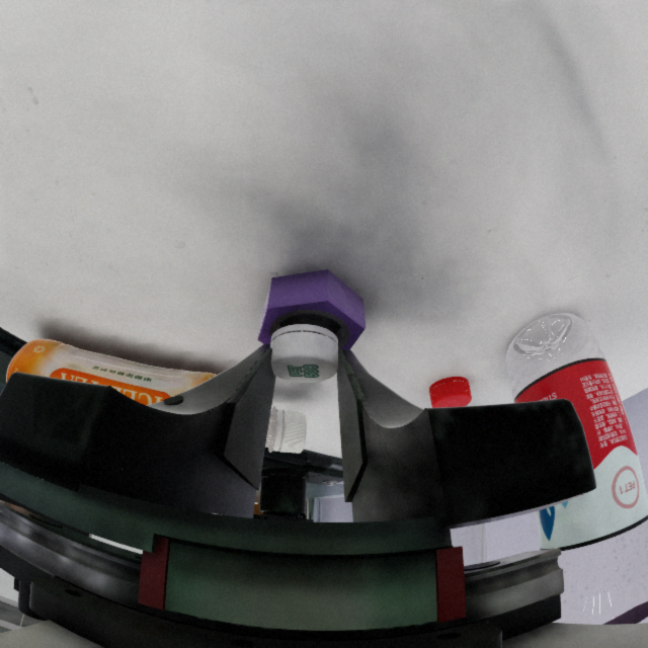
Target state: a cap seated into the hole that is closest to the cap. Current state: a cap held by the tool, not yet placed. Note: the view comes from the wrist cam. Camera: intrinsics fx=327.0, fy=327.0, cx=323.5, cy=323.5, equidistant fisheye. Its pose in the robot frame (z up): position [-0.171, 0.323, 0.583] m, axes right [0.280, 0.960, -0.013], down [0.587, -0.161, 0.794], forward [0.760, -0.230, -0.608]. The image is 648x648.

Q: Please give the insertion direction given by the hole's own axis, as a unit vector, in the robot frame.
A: [0.00, 0.00, -1.00]
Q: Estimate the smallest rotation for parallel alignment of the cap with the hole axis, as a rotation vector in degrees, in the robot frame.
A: [-2, -6, 0]
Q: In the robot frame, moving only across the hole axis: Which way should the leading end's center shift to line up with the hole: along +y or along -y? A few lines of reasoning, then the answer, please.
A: Move right ≈ 2.1 mm, along [0.35, 0.94, 0.00]
Move farther from the camera ≈ 0.3 mm, along [0.94, -0.35, 0.00]
y: 2.1 × 0.94 + 0.3 × -0.35 = 1.9 mm
So: +y
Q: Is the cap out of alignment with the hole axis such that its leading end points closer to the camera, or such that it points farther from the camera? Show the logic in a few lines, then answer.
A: If it were straight, the cap would be seen about 56° from end-on
It's seen about 62° from end-on
Its back end leans 62 - 56 = 6° farther from the camera, so its leading end points closer to the camera
So: closer
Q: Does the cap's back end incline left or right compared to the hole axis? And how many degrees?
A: 0°
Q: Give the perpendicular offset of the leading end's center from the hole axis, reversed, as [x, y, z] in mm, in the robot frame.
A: [1.0, 1.9, 0.0]
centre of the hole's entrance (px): (309, 335)
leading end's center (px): (304, 341)
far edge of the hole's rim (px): (308, 353)
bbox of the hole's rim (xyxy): [275, 313, 343, 353]
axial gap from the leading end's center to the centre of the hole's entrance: 3.7 mm
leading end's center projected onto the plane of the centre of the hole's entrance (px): (305, 334)
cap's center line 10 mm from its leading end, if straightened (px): (303, 360)
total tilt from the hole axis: 6°
